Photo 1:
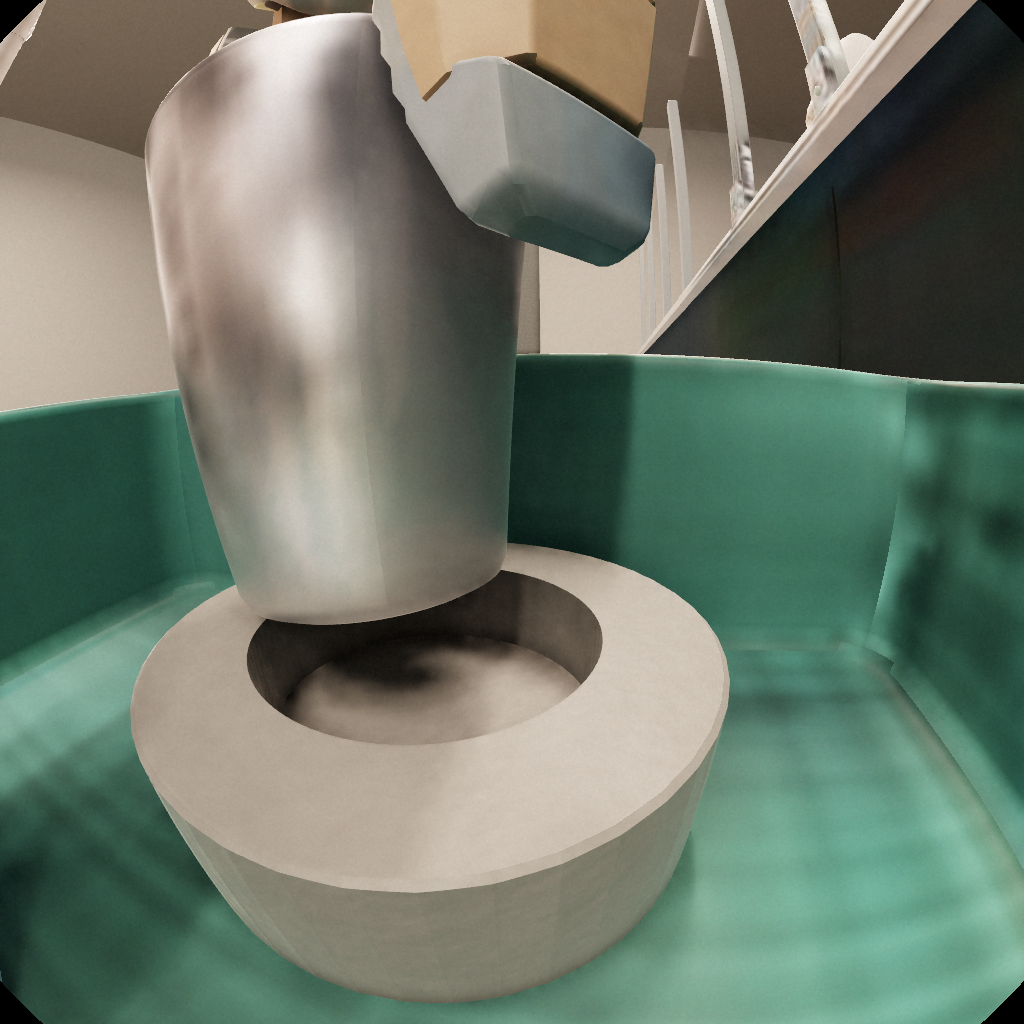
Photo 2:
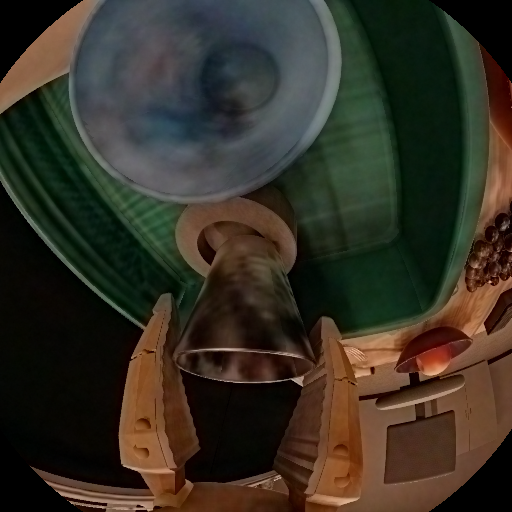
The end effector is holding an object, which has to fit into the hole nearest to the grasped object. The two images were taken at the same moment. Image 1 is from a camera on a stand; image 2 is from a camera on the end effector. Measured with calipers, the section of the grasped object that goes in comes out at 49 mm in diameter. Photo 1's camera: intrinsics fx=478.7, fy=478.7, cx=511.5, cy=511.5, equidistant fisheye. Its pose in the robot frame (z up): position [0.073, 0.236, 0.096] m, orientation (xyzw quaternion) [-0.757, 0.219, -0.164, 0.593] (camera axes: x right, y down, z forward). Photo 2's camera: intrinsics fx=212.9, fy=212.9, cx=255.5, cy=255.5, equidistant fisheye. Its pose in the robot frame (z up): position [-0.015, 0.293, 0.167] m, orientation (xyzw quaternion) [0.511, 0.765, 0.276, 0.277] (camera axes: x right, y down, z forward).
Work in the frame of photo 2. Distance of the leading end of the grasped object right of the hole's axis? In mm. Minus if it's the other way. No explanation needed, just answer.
12

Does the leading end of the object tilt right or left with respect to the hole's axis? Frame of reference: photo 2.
Left

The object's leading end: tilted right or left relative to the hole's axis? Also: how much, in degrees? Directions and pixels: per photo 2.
Left, 7 degrees
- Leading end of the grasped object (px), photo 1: (374, 581)
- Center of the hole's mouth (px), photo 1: (422, 626)
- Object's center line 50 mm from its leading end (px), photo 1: (342, 284)
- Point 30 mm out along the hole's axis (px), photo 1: (409, 426)
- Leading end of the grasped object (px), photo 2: (248, 257)
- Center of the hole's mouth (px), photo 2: (233, 251)
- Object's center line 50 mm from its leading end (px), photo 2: (245, 324)
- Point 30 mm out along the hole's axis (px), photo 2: (222, 285)
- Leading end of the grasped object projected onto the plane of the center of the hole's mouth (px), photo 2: (249, 253)
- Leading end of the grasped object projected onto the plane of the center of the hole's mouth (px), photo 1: (376, 604)

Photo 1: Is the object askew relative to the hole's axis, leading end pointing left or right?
Right

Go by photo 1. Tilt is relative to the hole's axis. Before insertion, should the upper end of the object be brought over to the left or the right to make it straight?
right
